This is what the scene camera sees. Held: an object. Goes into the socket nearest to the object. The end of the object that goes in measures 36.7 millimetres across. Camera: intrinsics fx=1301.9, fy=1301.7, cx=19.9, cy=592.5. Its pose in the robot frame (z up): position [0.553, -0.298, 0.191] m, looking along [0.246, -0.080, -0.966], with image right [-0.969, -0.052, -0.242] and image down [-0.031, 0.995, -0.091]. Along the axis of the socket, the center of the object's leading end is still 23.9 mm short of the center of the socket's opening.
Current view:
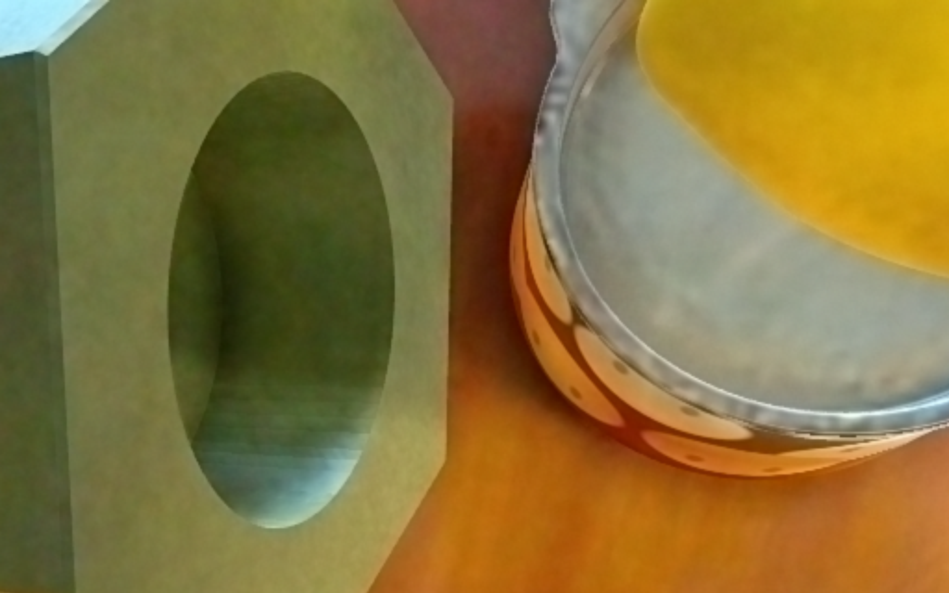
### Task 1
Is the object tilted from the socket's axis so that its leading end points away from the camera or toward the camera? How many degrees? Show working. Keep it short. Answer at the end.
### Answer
Leading end at [640, 43]
10 mm back along its center line: [787, 15]
If it were straight, that would be at [789, 22]
The difference has a component of 2.1 px toward the camera
At about 3.41 px/mm, that's 2.1 / 3.41 = 0.6 mm
Its rear end leans asin(0.6 / 10) = 3° that way, so its leading end points away from the camera
=> away, 3 deg

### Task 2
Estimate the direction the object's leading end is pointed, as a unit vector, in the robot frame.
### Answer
[0.86, -0.12, -0.50]

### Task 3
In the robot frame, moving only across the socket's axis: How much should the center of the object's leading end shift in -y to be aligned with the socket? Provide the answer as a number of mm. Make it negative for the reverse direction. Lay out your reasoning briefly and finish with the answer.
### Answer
Move down in the image ≈ 18.1 mm, along [-0.04, 0.93, -0.37]
Move away from the camera ≈ -10.8 mm, along [-0.45, -0.35, -0.82]
y: 18.1 × 0.93 + -10.8 × -0.35 = 20.6 mm
=> -20.6

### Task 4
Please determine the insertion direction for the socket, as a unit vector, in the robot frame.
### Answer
[0.89, -0.13, -0.43]

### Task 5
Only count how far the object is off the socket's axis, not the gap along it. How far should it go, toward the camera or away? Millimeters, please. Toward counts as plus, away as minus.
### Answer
+10.8 mm

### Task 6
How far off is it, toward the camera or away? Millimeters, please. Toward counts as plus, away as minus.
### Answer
-10.8 mm

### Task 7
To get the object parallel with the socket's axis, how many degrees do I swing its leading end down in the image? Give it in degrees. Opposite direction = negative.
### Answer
-2

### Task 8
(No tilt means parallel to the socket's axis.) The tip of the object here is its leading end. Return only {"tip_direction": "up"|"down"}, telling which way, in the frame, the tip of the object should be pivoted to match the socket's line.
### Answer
{"tip_direction": "up"}

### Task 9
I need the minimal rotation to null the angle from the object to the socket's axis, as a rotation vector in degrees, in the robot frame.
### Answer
[-1, -4, -1]

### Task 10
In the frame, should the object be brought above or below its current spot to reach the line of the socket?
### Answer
Below
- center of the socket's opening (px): [295, 307]
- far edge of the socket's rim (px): [394, 287]
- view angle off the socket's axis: 60 deg
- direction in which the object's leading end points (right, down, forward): [-0.71, -0.10, 0.70]
